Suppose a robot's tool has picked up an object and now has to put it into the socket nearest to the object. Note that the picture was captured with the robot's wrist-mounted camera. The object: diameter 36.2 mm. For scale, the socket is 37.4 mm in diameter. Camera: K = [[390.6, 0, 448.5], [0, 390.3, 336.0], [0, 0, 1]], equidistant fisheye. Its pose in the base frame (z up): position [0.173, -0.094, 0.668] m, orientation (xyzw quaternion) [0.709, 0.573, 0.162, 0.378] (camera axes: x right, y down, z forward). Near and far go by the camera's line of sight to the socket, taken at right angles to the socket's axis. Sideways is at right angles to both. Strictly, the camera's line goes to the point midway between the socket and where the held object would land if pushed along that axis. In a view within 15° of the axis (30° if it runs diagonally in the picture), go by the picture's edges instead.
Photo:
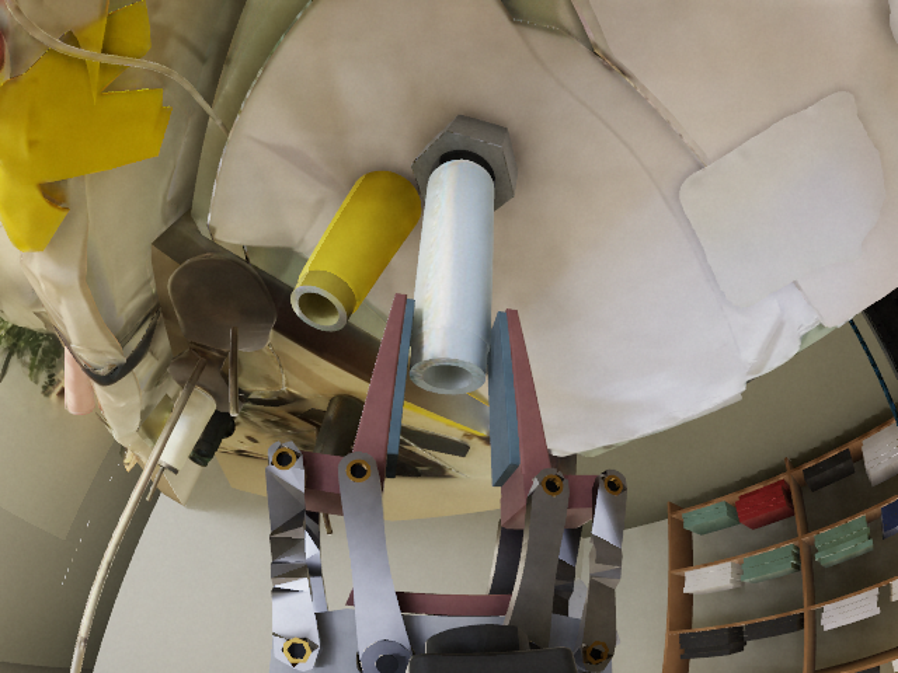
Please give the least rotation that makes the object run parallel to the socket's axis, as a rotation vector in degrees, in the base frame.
[5, -10, 0]
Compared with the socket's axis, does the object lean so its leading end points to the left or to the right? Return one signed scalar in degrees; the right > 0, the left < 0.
-10
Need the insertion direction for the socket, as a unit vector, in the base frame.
[0.00, 0.00, -1.00]
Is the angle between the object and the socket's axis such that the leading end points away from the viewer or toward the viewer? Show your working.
Leading end at [461, 185]
50 mm back along its center line: [456, 244]
If it were straight, that would be at [441, 231]
The difference has a component of 7.8 px away from the viewer
At about 1.79 px/mm, that's 7.8 / 1.79 = 4.4 mm
Its back end leans asin(4.4 / 50) = 5° that way, so its leading end points toward the viewer
Answer: Toward
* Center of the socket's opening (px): [462, 180]
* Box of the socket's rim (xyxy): [429, 149, 495, 209]
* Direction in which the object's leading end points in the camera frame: [0.06, -0.82, 0.56]
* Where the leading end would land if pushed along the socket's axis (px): [462, 181]
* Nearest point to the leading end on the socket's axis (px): [460, 183]
